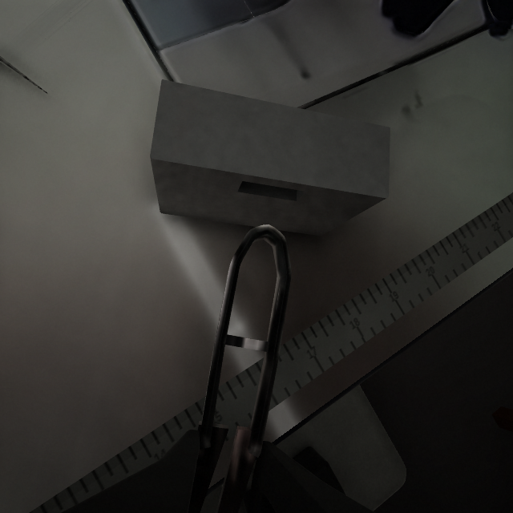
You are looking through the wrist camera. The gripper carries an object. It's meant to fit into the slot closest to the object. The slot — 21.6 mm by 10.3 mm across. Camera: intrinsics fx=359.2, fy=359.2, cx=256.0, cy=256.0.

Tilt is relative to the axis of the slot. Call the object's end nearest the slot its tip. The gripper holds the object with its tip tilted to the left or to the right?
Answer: The tip is tilted to the right.
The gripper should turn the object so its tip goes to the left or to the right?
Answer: So the tip goes to the left.
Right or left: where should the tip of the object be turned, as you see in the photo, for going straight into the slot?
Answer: left
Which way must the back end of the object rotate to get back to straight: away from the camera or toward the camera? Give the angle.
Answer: Away from the camera, 2°
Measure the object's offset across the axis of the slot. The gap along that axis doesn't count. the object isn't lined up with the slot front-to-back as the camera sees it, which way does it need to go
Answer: back, away from the camera
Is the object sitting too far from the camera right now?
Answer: No
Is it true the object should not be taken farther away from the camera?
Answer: No
